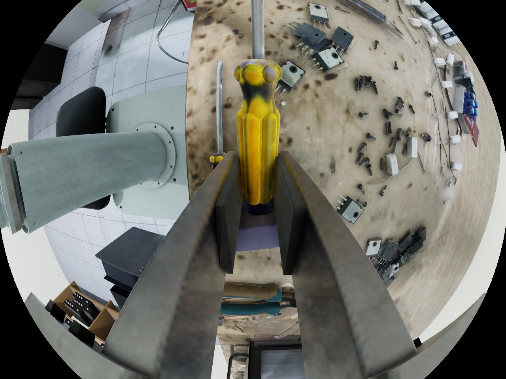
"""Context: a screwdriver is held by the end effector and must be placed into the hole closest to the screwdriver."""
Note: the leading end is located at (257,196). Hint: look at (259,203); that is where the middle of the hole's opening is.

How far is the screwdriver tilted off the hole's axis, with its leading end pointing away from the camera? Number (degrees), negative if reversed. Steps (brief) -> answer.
If it were straight, the screwdriver would be seen about 52° from end-on
It's seen about 47° from end-on
Its rear end leans 52 - 47 = 5° towards the camera, so its leading end points away from the camera
Answer: 5
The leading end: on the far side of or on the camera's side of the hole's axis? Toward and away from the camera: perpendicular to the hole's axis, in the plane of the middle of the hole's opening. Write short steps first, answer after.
Leading end at (257,196), hole at (259,203)
Gap along the axis ≈ 3.7 mm
Pushed straight in, it lands at (257,201)
Its miss has a component of 1.9 px away from the camera
Scale that way ≈ 1.12 px/mm
Offset = 1.9 / 1.12 = 1.7 mm
Answer: Far side
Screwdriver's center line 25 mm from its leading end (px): (258,158)
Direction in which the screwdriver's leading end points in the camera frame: [0.01, 0.76, 0.65]
